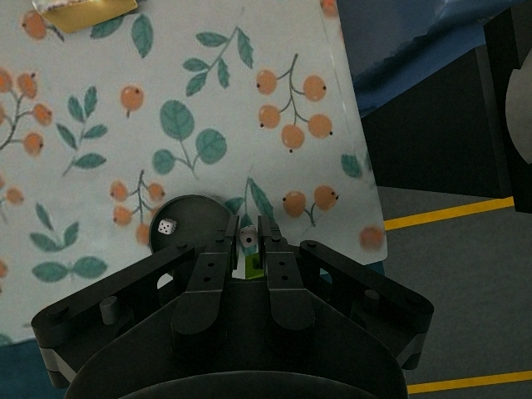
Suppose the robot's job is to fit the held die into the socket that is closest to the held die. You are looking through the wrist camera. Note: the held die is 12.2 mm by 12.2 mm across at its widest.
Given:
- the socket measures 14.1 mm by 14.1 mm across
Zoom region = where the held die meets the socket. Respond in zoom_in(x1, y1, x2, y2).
zoom_in(200, 200, 300, 300)
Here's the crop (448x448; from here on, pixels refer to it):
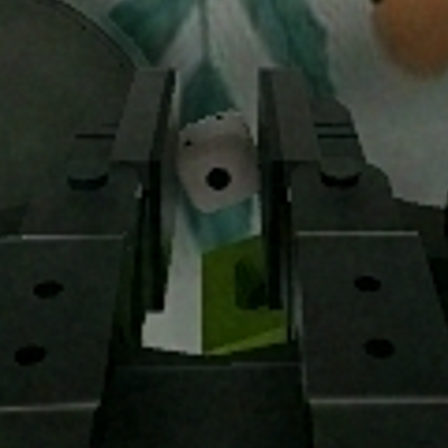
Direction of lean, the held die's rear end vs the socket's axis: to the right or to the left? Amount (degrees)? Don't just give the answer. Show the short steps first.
Leading end at (233, 190)
10 mm back along its center line: (209, 141)
If it were straight, that would be at (211, 143)
The difference has a component of 0.8 px to the left
At about 6.22 px/mm, that's 0.8 / 6.22 = 0.1 mm
Its rear end leans asin(0.1 / 10) = 1° that way, so its leading end points to the right
Answer: 1 deg left
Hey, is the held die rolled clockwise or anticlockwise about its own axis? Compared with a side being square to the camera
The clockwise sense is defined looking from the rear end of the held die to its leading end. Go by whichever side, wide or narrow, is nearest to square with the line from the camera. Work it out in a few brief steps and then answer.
Across its leading end, its midline runs from (201, 203) to (265, 178)
Square to the camera, that would run from (202, 206) to (264, 175)
So it's rolled about 12° clockwise
Answer: Clockwise
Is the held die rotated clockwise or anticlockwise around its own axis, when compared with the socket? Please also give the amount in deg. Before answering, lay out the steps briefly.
Across its leading end, its midline runs from (201, 203) to (265, 178)
Matched to the socket, that would run from (201, 203) to (265, 178)
So it's rolled about 0°
Answer: 0 deg
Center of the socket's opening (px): (272, 273)
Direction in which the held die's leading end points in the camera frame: [0.37, 0.88, 0.31]
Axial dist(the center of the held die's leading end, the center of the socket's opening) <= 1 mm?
No
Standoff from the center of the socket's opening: 16.8 mm
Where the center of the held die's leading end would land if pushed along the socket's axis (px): (267, 265)
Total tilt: 6 deg
